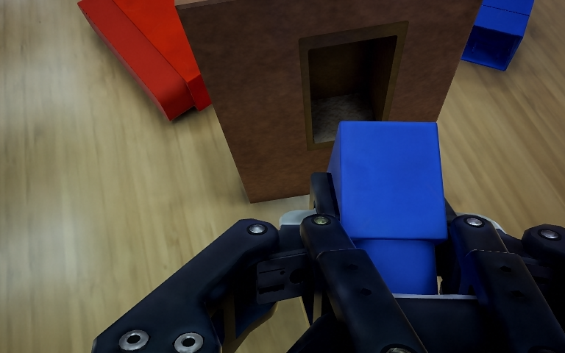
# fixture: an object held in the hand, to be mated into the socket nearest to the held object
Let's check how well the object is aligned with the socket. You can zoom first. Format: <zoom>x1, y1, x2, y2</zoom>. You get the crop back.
<zoom>140, 0, 480, 340</zoom>
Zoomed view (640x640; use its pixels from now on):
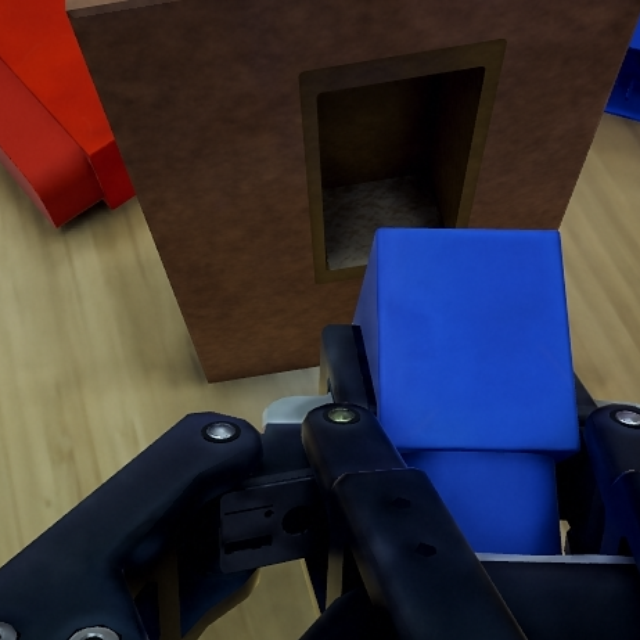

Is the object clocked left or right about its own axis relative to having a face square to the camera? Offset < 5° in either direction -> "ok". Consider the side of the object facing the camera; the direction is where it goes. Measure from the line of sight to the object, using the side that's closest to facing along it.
Right

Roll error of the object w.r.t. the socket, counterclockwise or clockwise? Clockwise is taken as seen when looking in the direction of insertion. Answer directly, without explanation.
Clockwise

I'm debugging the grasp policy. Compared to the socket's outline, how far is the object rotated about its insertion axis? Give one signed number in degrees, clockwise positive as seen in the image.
4.0°

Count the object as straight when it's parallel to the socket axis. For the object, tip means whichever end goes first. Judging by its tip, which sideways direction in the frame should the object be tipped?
Left

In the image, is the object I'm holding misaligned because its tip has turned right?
Yes

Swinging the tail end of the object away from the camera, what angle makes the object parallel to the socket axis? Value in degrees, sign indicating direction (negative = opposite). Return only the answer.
-6.9

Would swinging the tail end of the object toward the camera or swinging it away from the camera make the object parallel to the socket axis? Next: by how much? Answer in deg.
6.9° toward

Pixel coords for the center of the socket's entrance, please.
(393, 184)

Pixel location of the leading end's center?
(435, 294)

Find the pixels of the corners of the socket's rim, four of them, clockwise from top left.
(316, 93), (486, 65), (451, 251), (326, 271)

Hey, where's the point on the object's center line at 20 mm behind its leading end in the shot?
(439, 389)

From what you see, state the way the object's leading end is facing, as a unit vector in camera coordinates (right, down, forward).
[0.02, -0.95, 0.32]

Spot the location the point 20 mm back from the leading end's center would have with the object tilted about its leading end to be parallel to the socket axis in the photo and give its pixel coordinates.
(458, 382)

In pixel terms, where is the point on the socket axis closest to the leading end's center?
(422, 298)

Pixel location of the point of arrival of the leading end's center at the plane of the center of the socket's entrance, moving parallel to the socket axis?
(405, 180)

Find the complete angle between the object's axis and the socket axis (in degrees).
13.0
